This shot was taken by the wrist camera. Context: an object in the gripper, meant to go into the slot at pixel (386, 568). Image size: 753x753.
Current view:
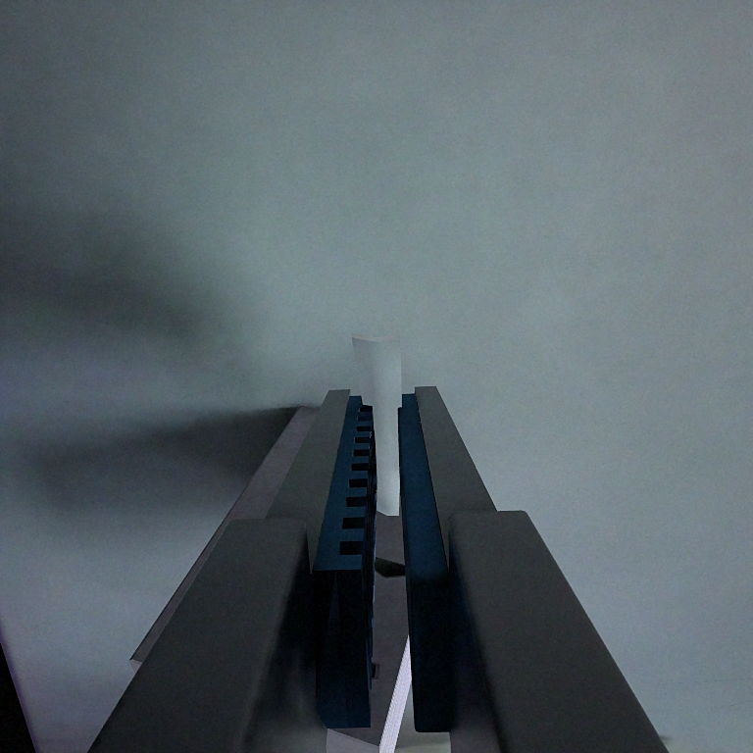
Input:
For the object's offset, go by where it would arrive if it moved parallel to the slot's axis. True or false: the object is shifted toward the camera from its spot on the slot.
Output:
False
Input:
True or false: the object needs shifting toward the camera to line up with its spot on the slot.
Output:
True
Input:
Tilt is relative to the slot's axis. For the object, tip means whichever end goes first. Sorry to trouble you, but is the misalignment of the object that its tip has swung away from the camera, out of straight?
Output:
Yes
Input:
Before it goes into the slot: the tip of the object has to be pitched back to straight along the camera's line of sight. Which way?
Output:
Toward the lens
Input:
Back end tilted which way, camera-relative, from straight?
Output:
Toward the camera.
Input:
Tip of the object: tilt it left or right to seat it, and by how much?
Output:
Left by 3°
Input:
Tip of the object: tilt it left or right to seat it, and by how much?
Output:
Left by 3°
